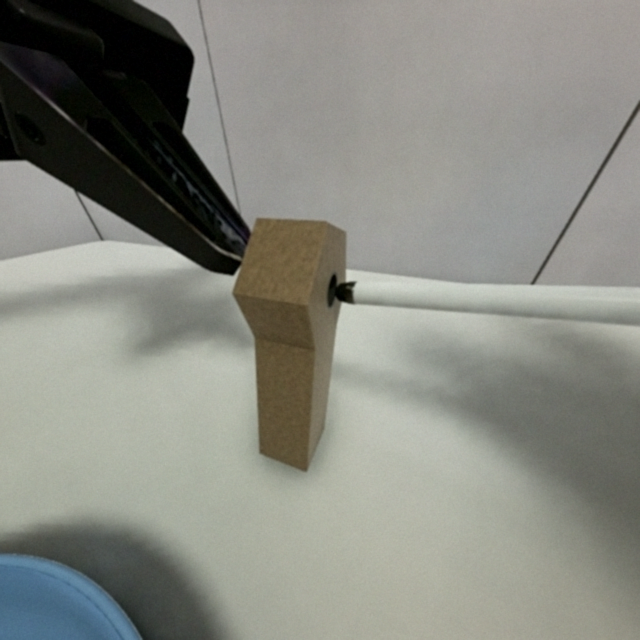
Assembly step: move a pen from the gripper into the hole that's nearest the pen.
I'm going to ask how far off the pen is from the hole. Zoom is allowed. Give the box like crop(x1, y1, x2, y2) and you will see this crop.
crop(310, 240, 430, 360)
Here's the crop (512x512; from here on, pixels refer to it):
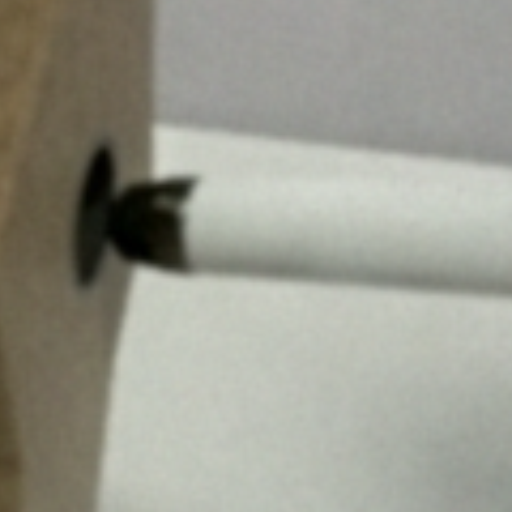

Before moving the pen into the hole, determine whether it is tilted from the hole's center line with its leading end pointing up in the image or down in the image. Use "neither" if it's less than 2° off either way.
Down

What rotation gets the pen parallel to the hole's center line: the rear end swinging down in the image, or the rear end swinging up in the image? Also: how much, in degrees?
Down, 5°

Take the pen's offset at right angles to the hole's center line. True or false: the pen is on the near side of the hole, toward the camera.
False

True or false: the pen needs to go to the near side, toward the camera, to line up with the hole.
True

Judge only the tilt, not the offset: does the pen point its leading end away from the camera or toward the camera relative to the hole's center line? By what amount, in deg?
Away, 13°

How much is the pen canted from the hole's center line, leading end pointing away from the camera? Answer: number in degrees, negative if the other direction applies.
13

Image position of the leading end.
[110, 222]

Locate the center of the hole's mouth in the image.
[95, 217]

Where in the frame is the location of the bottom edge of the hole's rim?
[85, 287]

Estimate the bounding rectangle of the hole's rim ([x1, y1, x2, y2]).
[74, 144, 115, 287]

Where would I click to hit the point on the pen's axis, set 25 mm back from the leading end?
[394, 236]

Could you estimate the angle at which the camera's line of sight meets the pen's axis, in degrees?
64°

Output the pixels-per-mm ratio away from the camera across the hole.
2.8

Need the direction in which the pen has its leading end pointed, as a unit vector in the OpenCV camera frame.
[-0.86, -0.11, 0.50]

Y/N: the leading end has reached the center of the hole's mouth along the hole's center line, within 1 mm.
Yes

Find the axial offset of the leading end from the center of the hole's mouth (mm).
0 mm

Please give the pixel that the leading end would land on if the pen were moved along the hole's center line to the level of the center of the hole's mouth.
[106, 221]
